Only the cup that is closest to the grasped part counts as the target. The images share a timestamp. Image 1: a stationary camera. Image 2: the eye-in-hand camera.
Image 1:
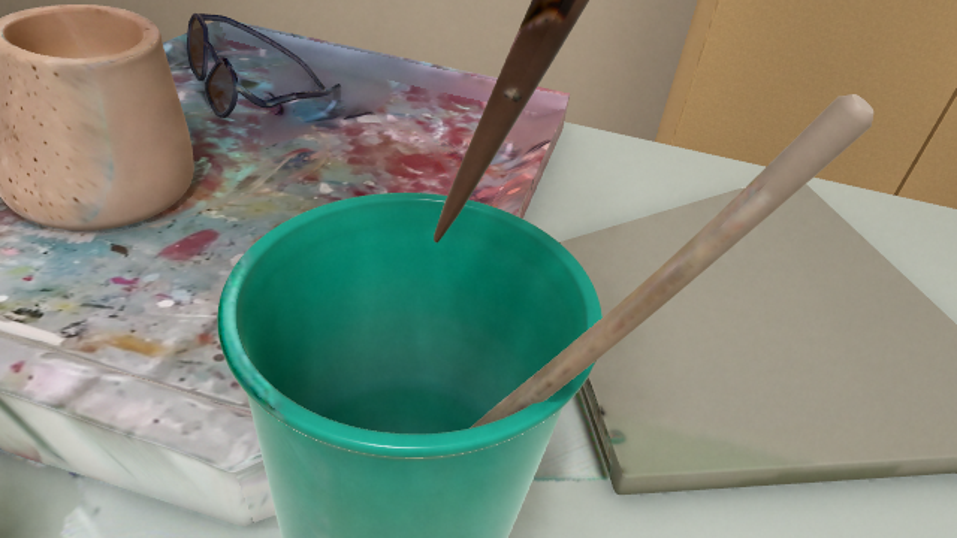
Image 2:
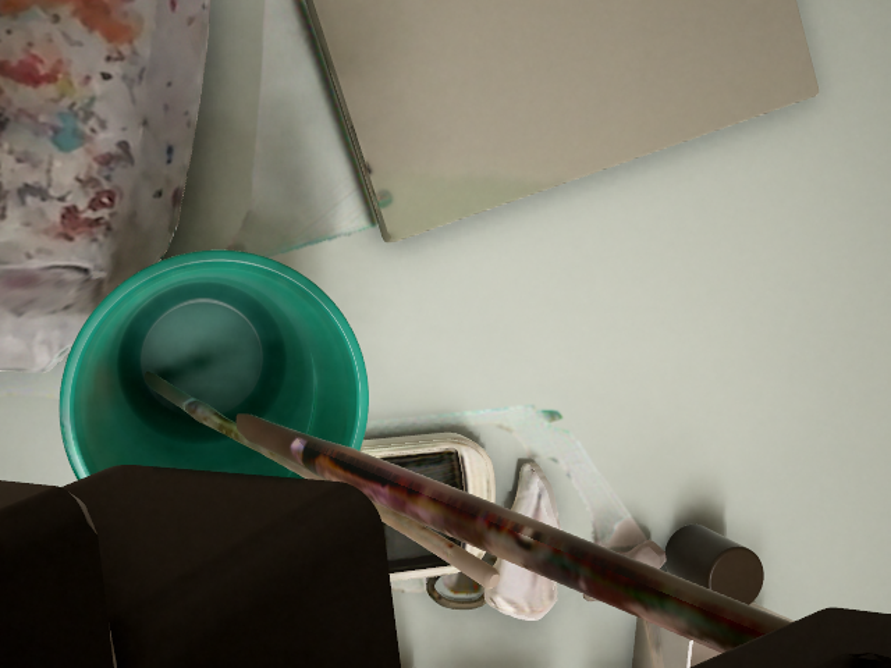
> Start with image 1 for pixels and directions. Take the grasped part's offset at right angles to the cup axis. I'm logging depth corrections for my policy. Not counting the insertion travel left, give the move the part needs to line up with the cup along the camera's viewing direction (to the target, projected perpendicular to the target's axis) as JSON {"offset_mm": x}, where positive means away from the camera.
{"offset_mm": 3.1}
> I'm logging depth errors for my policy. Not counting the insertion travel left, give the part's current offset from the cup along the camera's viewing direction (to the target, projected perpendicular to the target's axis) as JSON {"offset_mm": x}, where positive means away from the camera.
{"offset_mm": -3.1}
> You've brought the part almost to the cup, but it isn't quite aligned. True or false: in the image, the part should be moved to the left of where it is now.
True
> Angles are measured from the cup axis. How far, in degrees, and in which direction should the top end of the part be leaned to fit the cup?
17.6° to the left
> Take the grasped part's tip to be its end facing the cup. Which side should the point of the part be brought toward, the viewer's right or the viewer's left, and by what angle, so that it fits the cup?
The viewer's right, 17.6°
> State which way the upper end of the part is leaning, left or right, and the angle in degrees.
Right, 17.6 degrees
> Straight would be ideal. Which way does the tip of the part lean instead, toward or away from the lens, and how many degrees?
Away from the lens, 4.7°
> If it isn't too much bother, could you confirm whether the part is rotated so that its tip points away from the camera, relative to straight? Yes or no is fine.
Yes
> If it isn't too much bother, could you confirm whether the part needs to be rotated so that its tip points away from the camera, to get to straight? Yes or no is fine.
No
